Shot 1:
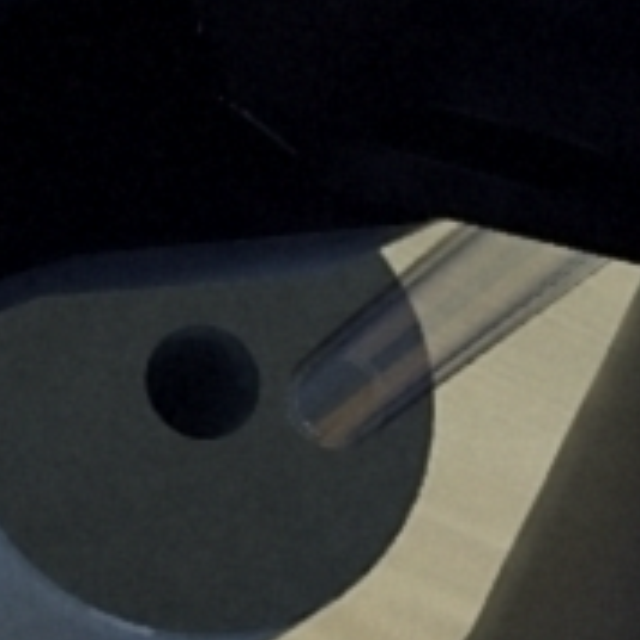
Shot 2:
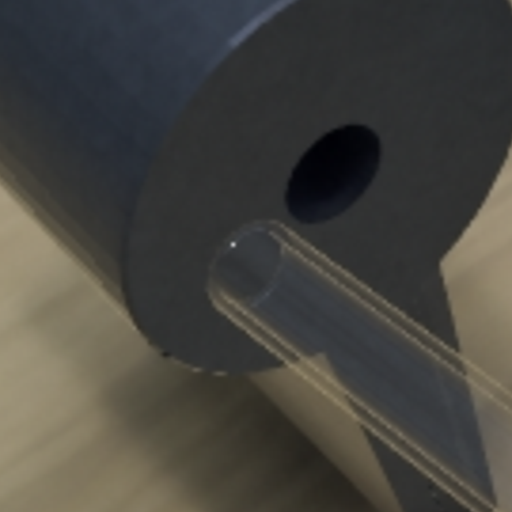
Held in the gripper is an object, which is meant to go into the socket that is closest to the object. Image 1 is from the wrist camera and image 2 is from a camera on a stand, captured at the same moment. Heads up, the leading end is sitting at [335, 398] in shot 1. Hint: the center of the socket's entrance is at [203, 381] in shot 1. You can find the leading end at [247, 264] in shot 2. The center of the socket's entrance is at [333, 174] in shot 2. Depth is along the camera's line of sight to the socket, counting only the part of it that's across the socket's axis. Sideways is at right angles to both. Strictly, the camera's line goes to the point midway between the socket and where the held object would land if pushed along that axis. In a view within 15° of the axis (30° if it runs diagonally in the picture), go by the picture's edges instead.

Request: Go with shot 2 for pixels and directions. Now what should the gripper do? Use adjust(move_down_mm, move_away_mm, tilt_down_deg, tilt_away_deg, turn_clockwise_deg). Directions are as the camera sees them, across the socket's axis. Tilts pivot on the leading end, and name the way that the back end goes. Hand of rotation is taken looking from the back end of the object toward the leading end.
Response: adjust(-11.4, 3.3, 5, 3, 0)
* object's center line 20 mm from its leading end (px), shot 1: [404, 342]
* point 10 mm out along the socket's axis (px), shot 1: [242, 346]
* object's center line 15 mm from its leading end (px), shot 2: [354, 346]
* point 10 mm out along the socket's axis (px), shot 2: [401, 234]
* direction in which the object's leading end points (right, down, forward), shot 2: [-0.55, -0.43, 0.72]
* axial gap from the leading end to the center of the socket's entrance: 2.4 mm
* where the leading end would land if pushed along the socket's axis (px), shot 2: [232, 250]
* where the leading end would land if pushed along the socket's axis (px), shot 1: [325, 405]
